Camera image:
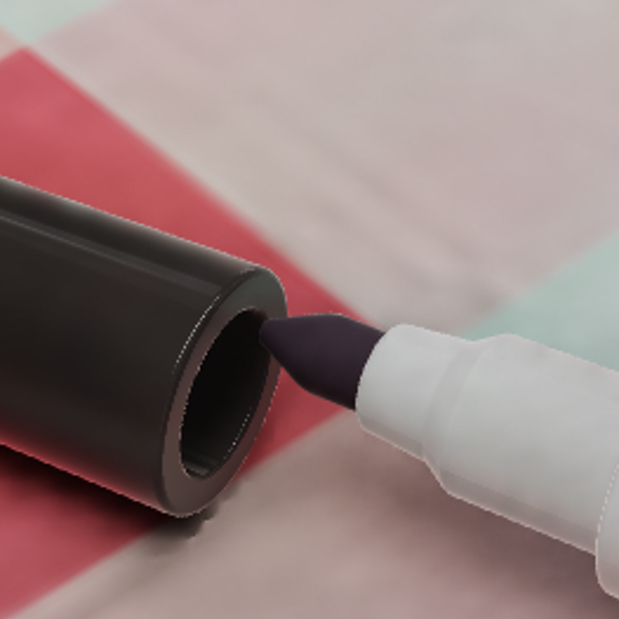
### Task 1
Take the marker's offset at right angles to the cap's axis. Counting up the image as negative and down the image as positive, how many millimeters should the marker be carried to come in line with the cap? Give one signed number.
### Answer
+4.5 mm
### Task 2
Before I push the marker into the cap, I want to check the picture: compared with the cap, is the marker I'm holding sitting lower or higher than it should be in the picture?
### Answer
higher
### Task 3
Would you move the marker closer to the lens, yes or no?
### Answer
No
